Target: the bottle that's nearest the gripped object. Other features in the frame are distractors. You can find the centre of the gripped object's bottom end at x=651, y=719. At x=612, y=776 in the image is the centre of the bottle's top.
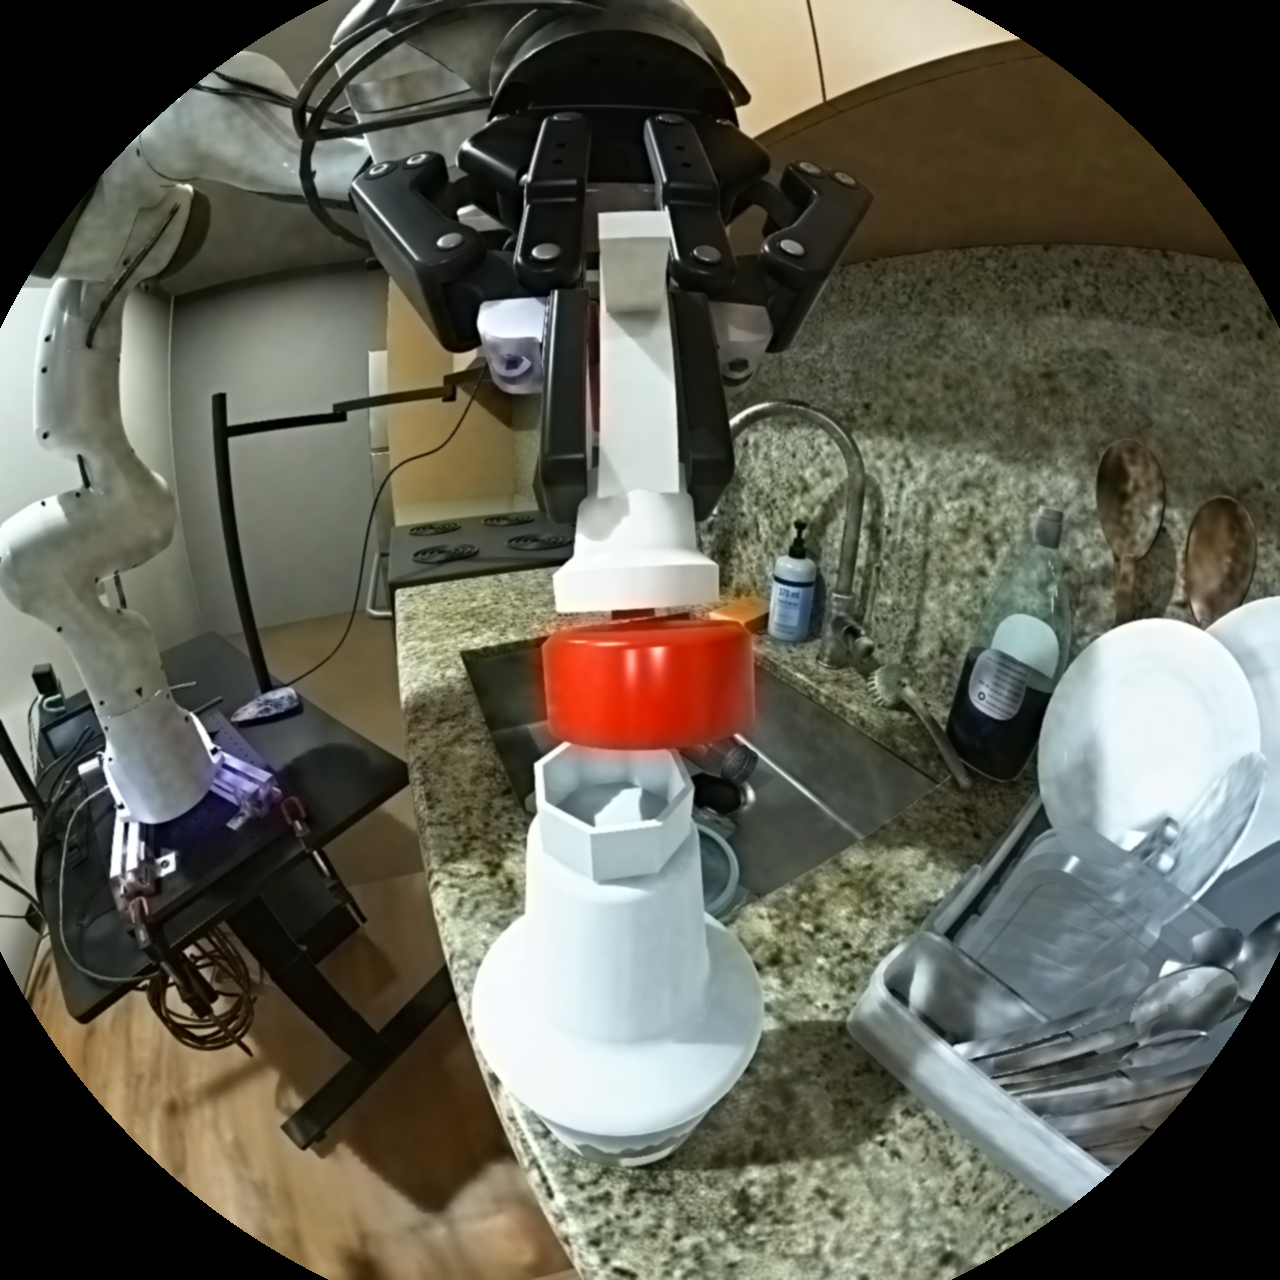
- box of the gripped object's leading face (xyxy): [548, 698, 754, 750]
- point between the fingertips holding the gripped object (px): x=636, y=499
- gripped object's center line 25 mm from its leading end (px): x=643, y=562
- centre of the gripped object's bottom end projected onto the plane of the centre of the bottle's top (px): x=649, y=766
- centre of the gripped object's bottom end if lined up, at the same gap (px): x=611, y=727

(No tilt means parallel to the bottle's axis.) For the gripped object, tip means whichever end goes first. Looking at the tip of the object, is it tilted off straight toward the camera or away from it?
Toward

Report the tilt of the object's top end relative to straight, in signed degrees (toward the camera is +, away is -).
-19°

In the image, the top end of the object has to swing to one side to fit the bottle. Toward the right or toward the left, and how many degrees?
Toward the right, 4°

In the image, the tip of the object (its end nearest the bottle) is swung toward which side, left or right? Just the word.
right

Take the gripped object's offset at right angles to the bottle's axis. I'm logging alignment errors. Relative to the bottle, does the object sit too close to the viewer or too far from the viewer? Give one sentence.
It sits too far from the viewer.

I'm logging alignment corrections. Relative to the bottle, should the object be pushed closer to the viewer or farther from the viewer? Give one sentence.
It should be pushed closer to the viewer.
